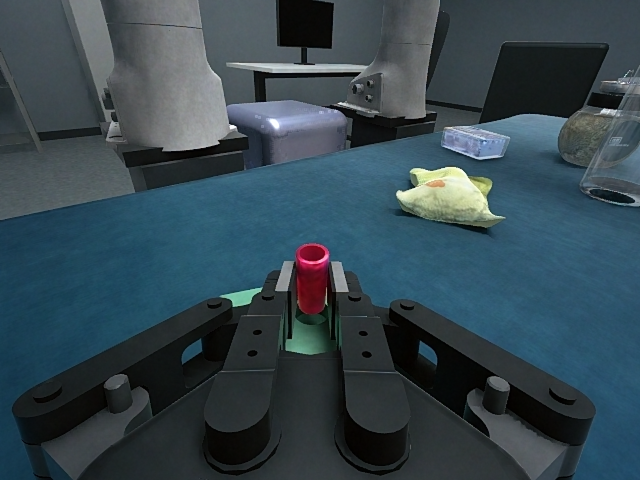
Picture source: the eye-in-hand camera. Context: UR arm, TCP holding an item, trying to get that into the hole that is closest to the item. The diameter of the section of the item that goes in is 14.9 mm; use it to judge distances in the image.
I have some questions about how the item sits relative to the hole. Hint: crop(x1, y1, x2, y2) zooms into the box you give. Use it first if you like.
crop(260, 220, 380, 340)
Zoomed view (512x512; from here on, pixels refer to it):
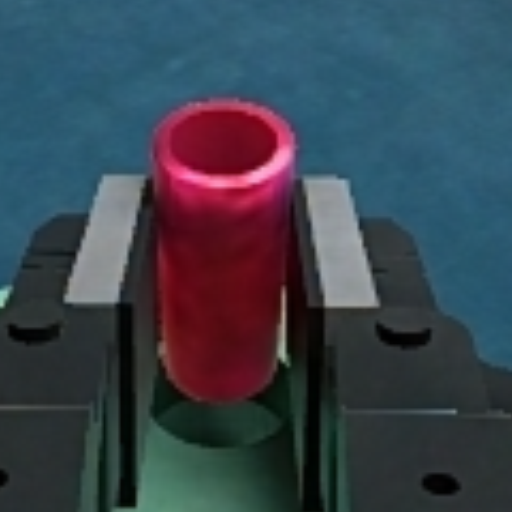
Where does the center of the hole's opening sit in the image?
(220, 389)
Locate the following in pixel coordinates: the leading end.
(221, 362)
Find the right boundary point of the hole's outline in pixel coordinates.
(296, 391)
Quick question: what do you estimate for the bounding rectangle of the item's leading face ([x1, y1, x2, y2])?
[163, 321, 278, 406]
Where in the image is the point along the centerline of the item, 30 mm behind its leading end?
(222, 180)
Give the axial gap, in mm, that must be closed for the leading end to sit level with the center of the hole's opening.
2 mm
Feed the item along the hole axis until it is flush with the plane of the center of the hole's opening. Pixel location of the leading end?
(220, 373)
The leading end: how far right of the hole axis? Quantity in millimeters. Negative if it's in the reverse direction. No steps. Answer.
0
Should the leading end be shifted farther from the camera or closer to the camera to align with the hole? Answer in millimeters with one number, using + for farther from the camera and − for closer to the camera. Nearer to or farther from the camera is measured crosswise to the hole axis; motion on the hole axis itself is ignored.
-3
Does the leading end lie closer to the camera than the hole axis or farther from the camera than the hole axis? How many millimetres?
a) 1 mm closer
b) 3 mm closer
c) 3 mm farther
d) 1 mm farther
c
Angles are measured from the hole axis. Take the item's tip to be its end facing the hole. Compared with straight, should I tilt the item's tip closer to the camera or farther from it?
Closer to the camera.
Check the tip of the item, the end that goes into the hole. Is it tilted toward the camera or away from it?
Away from it
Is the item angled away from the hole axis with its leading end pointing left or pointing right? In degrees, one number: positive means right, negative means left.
+1
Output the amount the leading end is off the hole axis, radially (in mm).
3 mm
